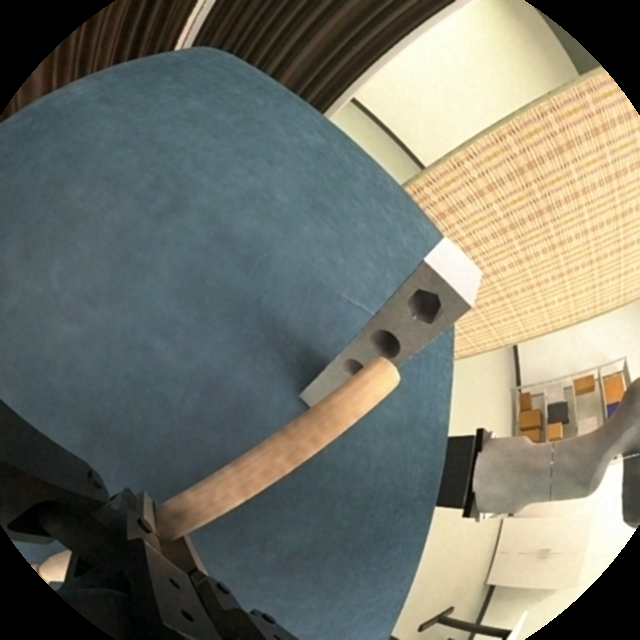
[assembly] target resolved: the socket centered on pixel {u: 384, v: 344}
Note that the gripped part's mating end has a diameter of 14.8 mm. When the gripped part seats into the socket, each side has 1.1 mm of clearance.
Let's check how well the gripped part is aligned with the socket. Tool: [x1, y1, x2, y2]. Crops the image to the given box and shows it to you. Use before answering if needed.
[280, 280, 480, 480]
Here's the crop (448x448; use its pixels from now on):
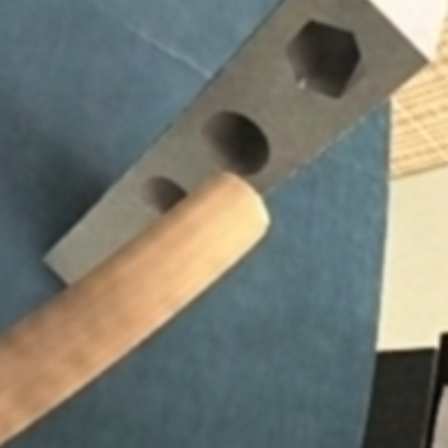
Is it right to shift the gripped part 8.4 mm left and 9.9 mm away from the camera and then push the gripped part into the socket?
Not yet. Tilt the gripped part's back end 11.7 deg right and 17.7 deg toward the camera, pivoting on its leading end. Then make that move, and push it straight in.
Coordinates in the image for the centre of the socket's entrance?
(234, 144)
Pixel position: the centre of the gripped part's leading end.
(244, 199)
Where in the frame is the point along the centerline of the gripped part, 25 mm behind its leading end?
(142, 285)
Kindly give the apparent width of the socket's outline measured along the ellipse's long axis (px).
76 px
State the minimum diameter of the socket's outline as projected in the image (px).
56 px
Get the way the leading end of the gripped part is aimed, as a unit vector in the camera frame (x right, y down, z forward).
[0.78, -0.52, 0.34]
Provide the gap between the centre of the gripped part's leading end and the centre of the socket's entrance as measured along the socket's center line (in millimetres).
21.0 mm
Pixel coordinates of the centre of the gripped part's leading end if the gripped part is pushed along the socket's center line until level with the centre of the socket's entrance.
(285, 139)
